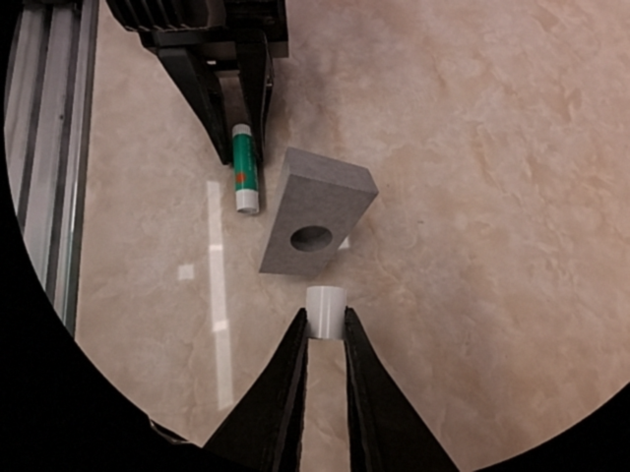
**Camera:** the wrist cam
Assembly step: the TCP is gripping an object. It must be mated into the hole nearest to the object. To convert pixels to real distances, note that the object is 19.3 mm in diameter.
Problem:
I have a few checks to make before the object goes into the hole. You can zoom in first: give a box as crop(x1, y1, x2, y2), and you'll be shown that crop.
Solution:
crop(230, 170, 420, 360)
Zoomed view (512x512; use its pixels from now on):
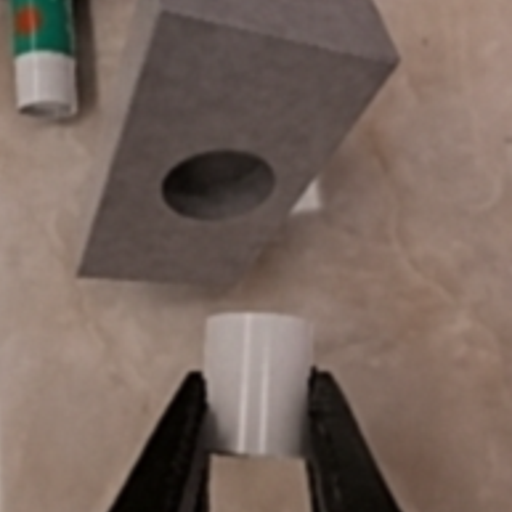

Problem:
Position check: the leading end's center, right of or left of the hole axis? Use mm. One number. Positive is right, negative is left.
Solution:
4

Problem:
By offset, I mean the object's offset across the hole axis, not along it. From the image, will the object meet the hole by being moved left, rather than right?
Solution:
Yes

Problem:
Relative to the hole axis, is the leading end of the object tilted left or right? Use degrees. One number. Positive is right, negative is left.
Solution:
11

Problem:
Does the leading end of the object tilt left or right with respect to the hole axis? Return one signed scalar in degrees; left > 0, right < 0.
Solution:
-11

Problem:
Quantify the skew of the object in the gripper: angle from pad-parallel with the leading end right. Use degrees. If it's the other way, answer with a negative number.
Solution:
2

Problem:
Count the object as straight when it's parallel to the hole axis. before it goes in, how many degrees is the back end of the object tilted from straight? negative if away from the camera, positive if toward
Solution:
-14°

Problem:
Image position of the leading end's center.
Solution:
[259, 322]

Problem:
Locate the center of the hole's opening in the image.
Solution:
[218, 187]

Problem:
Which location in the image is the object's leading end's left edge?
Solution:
[207, 320]

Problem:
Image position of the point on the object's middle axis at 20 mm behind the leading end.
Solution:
[256, 442]

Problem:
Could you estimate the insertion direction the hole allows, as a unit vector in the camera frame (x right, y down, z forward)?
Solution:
[-0.12, -0.78, 0.62]

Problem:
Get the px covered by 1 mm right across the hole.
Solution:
4.6

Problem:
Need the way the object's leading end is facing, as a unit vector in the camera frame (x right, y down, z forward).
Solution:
[0.05, -0.91, 0.40]

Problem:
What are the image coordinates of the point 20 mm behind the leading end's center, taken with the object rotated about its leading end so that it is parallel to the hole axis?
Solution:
[278, 438]

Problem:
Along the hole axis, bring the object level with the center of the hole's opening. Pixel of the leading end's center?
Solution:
[236, 184]
